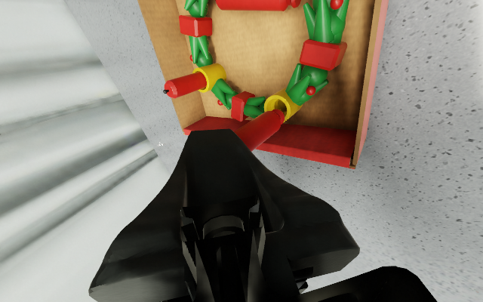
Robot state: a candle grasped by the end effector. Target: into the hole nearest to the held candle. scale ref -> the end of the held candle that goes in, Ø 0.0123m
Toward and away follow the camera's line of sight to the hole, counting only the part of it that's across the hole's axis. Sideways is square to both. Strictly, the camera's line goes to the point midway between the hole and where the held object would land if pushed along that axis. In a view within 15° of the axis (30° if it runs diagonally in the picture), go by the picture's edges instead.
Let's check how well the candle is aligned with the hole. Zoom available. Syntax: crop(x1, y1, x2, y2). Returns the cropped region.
crop(220, 90, 320, 190)
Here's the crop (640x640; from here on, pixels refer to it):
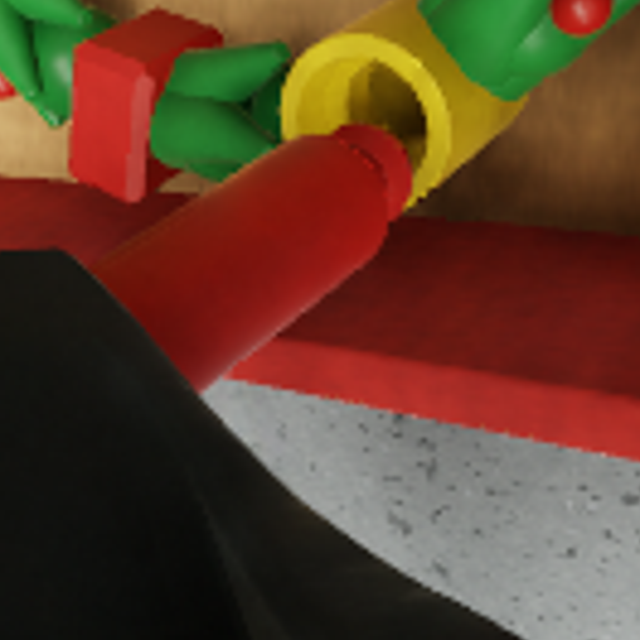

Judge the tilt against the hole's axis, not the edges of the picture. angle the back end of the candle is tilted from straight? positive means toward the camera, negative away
-3.1°

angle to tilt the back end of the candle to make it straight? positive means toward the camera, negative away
+3.1°

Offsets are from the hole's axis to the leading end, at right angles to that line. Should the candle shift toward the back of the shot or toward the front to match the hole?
Toward the back

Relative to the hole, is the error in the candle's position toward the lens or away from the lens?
Toward the lens

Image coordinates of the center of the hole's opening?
(360, 127)

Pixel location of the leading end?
(371, 168)

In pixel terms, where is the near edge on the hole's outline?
(413, 87)

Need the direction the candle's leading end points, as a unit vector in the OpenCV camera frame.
[0.63, -0.48, 0.61]

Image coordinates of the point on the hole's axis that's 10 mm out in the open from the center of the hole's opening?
(322, 154)

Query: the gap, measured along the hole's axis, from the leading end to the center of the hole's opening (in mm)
15 mm

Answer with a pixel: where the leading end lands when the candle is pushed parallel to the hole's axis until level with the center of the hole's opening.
(426, 126)

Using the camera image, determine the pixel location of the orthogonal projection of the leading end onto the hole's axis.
(303, 168)

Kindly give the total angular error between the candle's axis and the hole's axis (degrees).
3.3°
